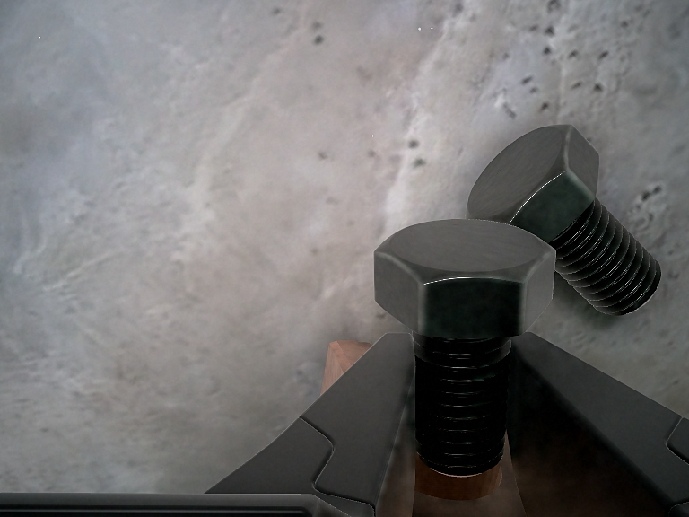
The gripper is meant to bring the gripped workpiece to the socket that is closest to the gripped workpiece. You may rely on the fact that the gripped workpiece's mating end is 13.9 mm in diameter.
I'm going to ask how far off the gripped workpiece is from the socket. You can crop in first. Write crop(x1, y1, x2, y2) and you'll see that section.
crop(269, 97, 689, 517)
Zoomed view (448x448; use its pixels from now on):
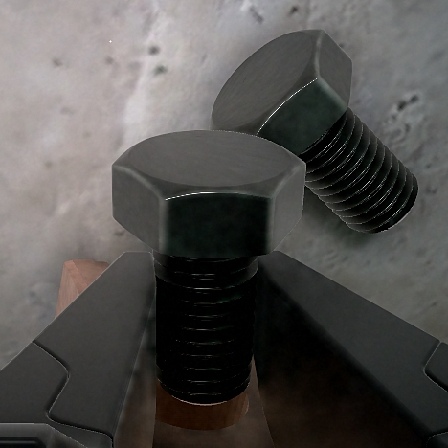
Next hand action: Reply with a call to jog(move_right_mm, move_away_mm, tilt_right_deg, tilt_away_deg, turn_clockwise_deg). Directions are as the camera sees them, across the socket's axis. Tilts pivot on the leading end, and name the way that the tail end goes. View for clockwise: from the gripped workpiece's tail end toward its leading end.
jog(-2.7, -0.3, 10, 6, 0)
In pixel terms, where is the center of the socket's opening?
(180, 385)
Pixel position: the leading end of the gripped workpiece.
(202, 378)
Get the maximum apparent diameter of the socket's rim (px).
139
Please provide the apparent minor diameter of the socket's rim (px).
74
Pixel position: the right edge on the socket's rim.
(248, 405)
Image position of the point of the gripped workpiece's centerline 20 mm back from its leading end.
(207, 253)
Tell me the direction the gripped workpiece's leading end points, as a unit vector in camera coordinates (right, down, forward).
[0.03, 0.93, 0.37]
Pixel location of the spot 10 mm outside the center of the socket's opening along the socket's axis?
(195, 325)
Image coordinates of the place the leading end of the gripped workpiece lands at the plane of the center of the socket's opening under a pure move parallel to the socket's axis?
(199, 390)
